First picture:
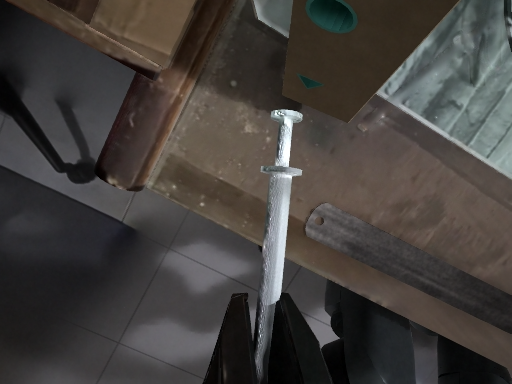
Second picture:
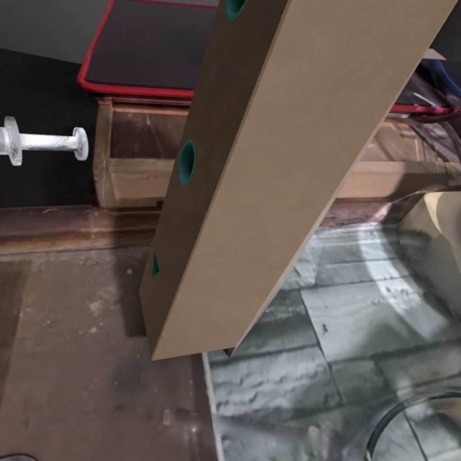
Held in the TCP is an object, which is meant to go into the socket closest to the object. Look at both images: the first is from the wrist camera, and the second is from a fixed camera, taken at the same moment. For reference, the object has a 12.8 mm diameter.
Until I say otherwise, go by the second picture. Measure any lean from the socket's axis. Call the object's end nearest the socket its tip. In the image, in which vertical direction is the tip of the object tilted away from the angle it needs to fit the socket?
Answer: Up

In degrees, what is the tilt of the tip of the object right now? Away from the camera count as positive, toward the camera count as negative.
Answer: +16.3°

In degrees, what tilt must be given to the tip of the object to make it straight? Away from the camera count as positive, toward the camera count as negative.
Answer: -16.3°

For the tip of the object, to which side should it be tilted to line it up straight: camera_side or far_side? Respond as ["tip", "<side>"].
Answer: ["tip", "camera_side"]
